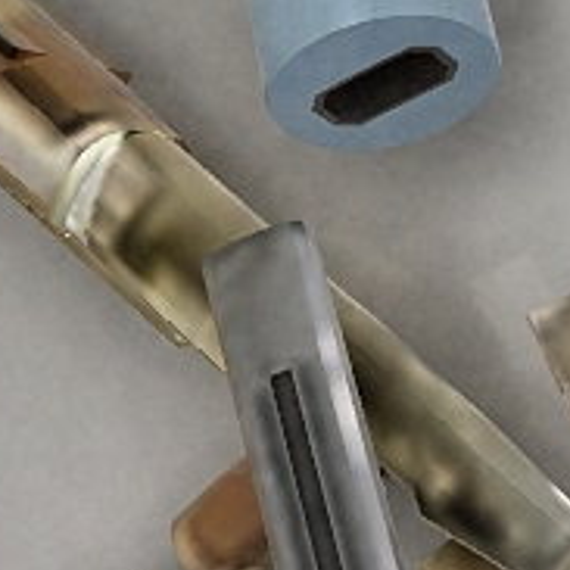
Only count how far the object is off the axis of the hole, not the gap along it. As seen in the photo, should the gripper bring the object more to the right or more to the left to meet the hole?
It should bring it more to the right.
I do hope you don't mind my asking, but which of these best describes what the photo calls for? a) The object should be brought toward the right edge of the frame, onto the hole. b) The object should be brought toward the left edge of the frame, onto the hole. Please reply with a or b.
a
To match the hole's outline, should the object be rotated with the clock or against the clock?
against
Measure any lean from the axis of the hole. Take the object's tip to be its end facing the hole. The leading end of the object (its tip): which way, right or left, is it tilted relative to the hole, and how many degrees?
Left, 4°
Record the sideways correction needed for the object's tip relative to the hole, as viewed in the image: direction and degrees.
Right, 4°
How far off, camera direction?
8.7 mm too far from the camera.
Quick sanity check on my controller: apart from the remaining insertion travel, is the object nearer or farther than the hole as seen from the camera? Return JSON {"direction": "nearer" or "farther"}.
{"direction": "farther"}
